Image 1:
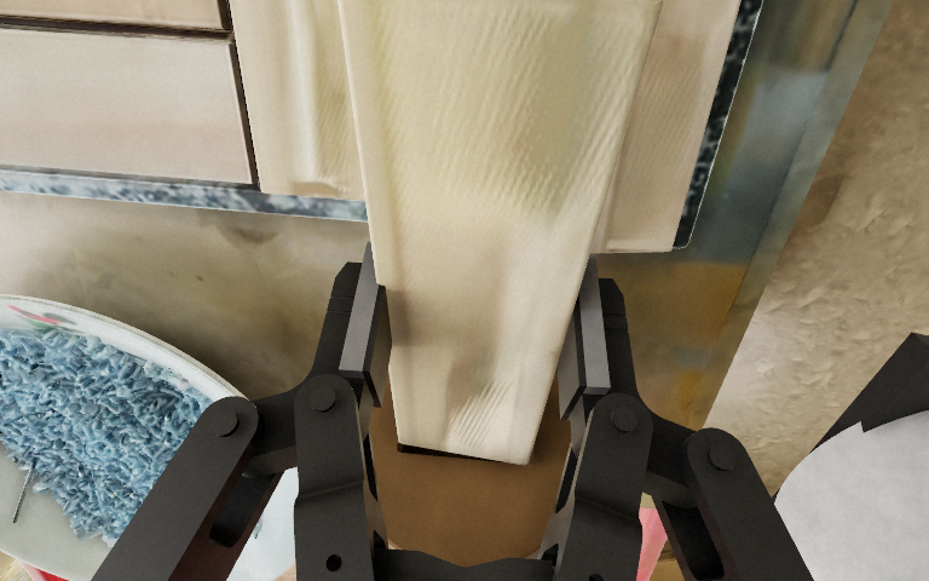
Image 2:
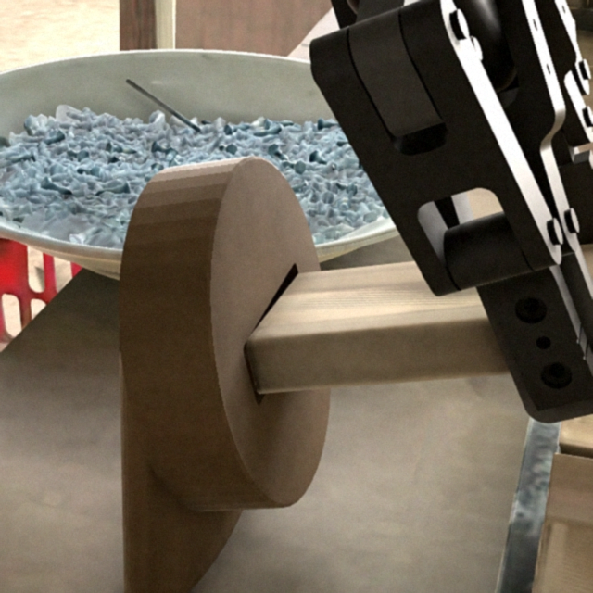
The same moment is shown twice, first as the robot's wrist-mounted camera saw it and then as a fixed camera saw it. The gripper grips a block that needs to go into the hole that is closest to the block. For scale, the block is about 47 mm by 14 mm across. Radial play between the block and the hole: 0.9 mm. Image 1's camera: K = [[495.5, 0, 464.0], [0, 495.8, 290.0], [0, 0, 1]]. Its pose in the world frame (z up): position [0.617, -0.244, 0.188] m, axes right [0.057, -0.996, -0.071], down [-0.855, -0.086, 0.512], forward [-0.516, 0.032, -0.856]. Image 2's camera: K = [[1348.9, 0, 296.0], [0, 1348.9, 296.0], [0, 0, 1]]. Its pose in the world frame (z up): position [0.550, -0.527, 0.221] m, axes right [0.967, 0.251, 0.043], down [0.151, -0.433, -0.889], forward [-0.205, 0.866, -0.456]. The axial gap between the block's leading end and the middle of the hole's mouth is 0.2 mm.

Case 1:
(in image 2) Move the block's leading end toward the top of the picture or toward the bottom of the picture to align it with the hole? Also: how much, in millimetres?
up, 0.1 mm
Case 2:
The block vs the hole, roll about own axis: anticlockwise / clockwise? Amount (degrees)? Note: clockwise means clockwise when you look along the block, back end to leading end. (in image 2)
clockwise, 5 deg
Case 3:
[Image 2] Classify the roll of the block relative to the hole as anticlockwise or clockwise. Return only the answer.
clockwise
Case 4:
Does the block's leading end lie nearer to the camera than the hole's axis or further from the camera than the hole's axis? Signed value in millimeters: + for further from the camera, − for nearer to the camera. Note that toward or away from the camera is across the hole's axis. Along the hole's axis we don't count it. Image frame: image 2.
+0.5
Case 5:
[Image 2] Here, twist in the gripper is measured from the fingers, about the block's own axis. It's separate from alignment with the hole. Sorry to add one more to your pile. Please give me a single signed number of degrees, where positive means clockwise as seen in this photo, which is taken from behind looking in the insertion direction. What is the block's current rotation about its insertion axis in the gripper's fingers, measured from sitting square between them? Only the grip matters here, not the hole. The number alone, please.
6
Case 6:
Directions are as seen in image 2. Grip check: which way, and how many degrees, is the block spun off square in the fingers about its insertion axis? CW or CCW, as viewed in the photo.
CW 6°
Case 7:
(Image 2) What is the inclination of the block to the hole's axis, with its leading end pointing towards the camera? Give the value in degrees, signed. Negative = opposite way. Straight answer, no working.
0
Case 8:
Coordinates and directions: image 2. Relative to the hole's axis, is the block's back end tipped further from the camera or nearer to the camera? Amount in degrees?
0 deg
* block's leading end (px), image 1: (465, 436)
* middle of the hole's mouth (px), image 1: (466, 437)
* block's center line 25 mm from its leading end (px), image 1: (467, 400)
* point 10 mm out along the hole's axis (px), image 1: (467, 424)
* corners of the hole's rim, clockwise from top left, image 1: (403, 412), (533, 424), (534, 465), (395, 452)
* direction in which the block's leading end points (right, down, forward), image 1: [-0.03, 0.69, 0.73]
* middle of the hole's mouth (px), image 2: (277, 330)
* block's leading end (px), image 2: (279, 330)
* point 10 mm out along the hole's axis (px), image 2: (316, 326)
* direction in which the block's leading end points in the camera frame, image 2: [-0.94, 0.10, 0.32]
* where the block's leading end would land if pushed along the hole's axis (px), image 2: (278, 330)
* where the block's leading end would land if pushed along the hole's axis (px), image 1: (465, 437)
